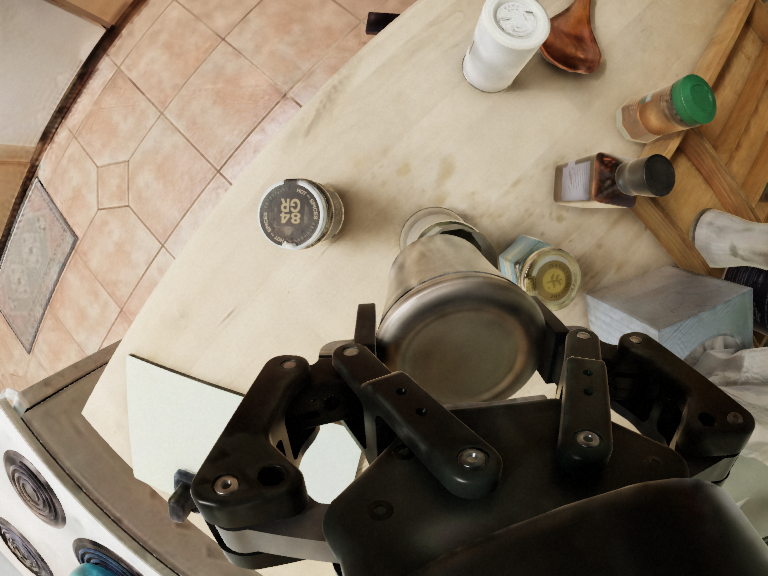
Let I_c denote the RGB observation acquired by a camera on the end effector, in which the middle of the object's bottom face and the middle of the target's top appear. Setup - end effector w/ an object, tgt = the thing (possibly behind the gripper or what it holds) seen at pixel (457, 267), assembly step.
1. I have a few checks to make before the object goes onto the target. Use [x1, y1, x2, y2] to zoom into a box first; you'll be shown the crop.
[360, 180, 560, 380]
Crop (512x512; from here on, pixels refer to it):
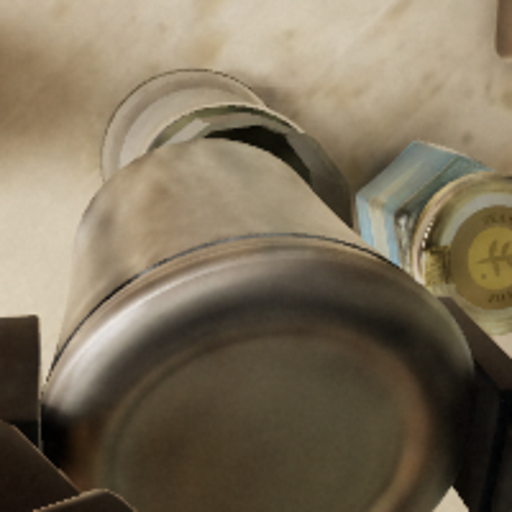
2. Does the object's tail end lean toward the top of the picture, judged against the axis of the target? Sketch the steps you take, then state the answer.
Leading end at (200, 255)
50 mm back along its center line: (251, 415)
If it were straight, that would be at (226, 314)
The difference has a component of 105.6 px toward the bottom of the picture
At about 6.69 px/mm, that's 105.6 / 6.69 = 15.8 mm
Its tail end leans asin(15.8 / 50) = 18° that way, so its leading end points toward the top of the picture
Final answer: No
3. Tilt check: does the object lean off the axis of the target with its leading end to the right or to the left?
Left
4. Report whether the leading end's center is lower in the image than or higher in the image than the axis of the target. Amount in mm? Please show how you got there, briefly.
Leading end at (200, 255), target at (250, 224)
Gap along the axis ≈ 10.6 mm
Pushed straight on, it lands at (196, 247)
Its miss has a component of 23.4 px toward the bottom of the picture
Scale that way ≈ 4.96 px/mm
Offset = 23.4 / 4.96 = 4.7 mm
Final answer: Lower, 4.7 mm
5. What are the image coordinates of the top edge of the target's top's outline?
(252, 116)
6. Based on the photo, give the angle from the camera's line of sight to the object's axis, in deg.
30 degrees
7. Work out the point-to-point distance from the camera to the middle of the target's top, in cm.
20.3 cm
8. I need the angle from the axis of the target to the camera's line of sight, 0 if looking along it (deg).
11 degrees
